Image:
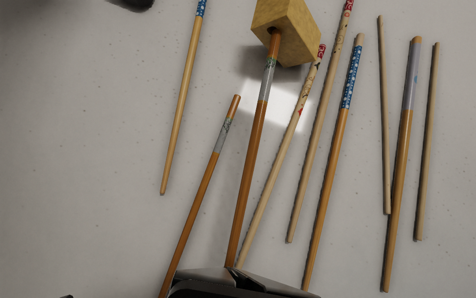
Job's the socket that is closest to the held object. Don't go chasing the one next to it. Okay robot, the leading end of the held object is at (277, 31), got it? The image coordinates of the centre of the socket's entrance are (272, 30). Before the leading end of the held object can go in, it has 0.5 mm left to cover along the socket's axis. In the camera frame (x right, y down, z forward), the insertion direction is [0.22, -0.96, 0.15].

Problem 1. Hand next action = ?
Shift the held object 3.5 mm left. Then slide it straight in.
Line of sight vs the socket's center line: 51°
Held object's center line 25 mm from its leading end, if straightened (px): (270, 61)
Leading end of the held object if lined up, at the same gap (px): (272, 31)
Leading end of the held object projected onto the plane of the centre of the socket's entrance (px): (277, 31)
